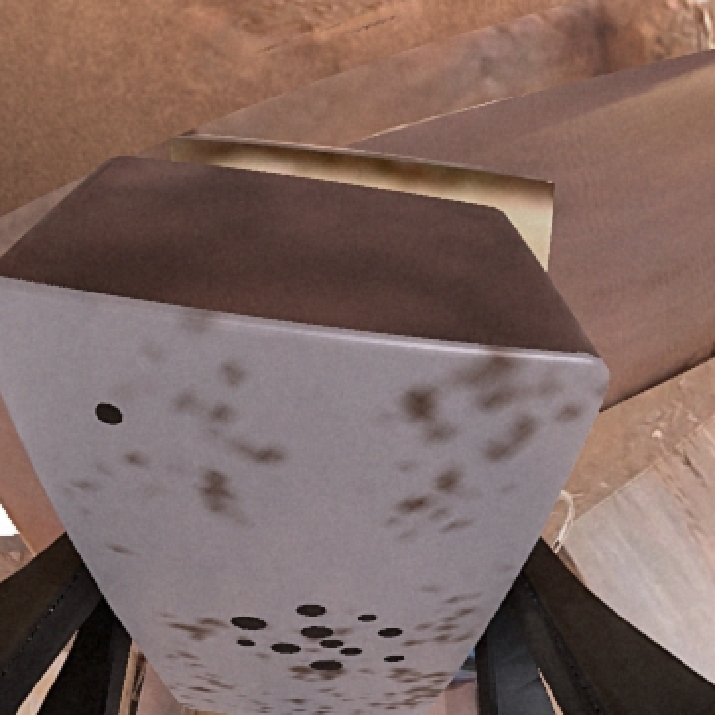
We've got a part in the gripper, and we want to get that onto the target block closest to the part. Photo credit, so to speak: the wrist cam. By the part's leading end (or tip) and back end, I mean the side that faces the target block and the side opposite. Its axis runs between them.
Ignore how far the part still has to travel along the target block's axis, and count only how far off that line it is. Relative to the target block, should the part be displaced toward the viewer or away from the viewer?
Away from the viewer
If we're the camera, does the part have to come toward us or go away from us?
away from us
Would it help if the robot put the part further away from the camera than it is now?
Yes
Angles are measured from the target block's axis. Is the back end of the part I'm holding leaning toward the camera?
No.
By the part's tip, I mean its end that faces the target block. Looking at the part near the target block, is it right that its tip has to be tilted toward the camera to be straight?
No
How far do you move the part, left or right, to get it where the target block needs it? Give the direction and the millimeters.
12.9 mm right
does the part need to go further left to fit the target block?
no
